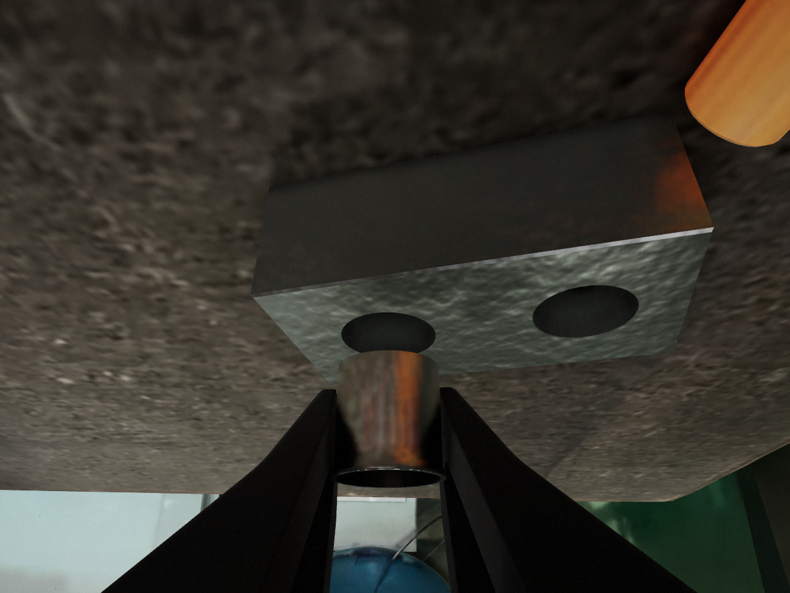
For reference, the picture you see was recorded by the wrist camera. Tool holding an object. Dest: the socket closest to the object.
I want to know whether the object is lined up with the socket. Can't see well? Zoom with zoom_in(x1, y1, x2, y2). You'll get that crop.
zoom_in(210, 150, 570, 510)
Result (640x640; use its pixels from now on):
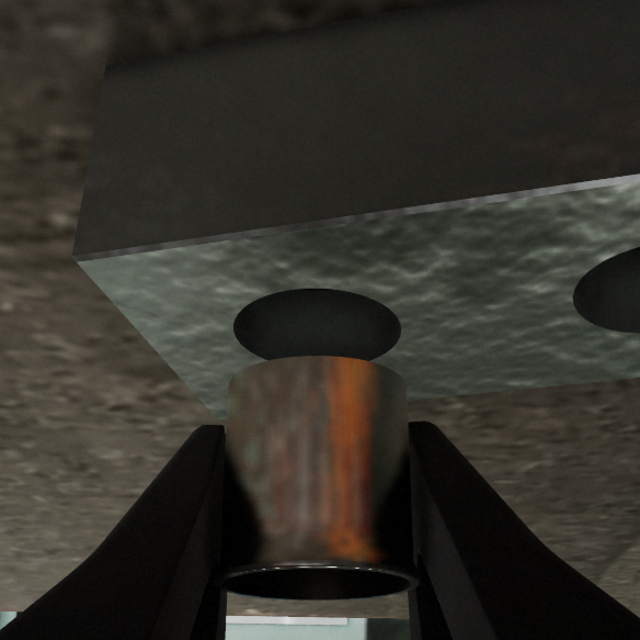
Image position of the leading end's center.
(317, 387)
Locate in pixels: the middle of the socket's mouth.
(317, 331)
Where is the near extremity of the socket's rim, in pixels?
(318, 288)
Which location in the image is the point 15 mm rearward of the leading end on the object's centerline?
(317, 529)
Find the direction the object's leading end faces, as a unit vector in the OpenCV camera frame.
[0.00, -0.89, 0.45]
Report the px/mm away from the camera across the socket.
3.8
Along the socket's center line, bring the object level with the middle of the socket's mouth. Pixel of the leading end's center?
(319, 277)
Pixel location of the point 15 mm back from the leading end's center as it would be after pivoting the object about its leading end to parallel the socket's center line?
(314, 525)
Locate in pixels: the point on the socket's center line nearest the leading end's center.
(315, 434)
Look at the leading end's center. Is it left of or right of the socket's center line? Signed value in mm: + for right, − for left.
0.2
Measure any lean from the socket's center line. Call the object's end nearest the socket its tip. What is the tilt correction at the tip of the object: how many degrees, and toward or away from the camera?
5.6° away from the camera
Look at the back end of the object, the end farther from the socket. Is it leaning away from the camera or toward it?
Away
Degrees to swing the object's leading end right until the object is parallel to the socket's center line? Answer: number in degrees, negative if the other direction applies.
1.0
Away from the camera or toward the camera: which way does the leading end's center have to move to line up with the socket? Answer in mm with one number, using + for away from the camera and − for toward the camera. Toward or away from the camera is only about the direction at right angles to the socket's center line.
12.9
